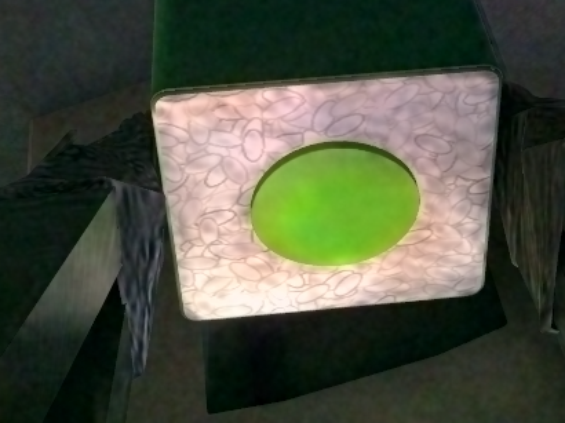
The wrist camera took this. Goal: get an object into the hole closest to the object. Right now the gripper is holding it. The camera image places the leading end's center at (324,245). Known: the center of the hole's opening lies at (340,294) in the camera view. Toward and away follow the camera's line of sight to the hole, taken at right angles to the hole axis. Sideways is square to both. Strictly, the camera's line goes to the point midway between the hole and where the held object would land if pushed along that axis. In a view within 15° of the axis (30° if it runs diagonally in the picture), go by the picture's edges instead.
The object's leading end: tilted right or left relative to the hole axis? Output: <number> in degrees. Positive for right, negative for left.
-17
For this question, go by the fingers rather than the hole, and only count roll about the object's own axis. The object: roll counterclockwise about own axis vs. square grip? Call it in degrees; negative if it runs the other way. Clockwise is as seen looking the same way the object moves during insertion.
1
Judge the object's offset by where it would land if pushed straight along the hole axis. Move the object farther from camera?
No
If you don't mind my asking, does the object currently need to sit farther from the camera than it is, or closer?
closer
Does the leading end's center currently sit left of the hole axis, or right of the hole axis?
right
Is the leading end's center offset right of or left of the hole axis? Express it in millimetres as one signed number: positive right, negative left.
1
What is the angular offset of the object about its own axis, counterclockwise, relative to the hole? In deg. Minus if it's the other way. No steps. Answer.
-2
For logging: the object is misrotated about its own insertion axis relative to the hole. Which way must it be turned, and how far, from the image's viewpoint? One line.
counterclockwise 2 degrees
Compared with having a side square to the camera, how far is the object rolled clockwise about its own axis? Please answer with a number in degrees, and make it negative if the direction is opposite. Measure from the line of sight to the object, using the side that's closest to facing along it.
-4
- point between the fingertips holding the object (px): (321,122)
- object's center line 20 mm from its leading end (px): (320,131)
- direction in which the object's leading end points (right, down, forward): [0.04, 0.79, 0.61]
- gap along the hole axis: 9 mm
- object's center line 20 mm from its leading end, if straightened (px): (275,150)
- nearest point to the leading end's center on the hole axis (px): (320,255)
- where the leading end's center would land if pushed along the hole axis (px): (345,284)
